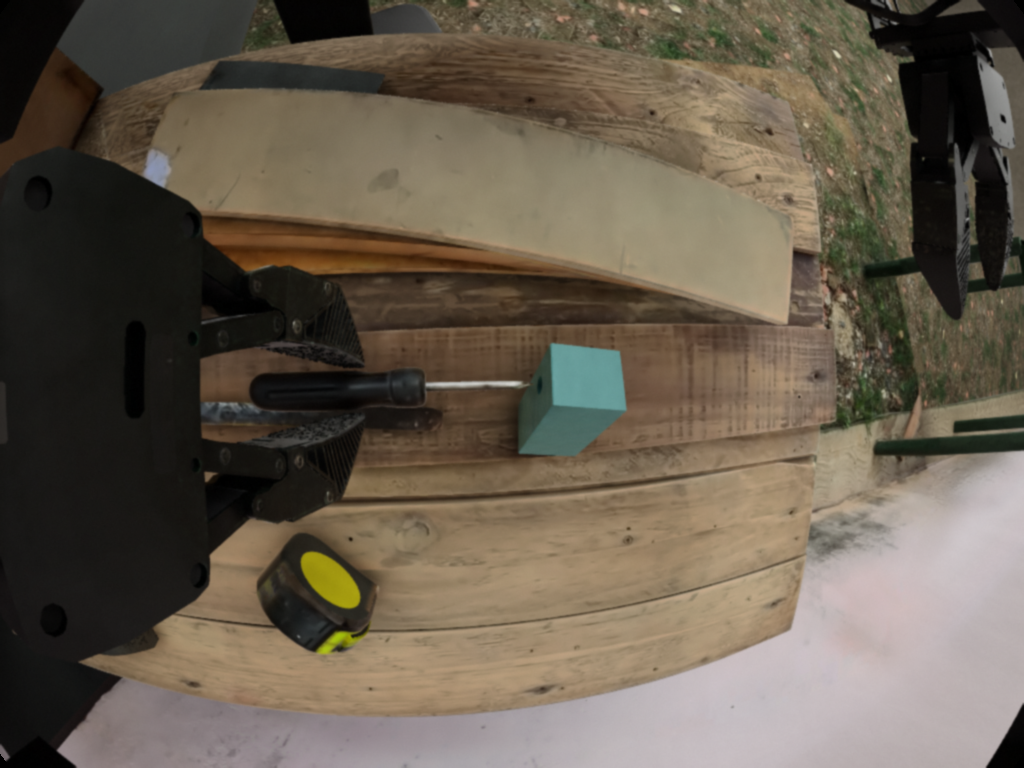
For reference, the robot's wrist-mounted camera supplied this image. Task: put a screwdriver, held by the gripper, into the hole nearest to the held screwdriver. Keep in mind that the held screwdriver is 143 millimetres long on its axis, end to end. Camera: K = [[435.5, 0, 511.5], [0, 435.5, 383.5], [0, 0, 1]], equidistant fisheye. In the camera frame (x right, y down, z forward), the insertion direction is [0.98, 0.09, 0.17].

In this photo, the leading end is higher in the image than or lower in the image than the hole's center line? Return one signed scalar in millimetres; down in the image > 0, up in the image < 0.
-0.2
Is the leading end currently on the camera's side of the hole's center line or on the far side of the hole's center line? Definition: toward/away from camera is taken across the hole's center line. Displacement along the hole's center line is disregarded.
Far side
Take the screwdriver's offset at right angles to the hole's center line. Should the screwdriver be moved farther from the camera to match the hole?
No
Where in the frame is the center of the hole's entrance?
(539, 385)
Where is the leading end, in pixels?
(533, 384)
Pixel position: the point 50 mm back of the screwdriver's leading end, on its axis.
(430, 386)
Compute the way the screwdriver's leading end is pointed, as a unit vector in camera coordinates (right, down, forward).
[0.99, -0.02, 0.16]
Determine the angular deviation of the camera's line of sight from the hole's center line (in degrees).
77°
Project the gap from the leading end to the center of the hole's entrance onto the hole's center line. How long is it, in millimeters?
2.0 mm
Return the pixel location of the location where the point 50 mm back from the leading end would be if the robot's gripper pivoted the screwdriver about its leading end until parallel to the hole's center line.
(430, 375)
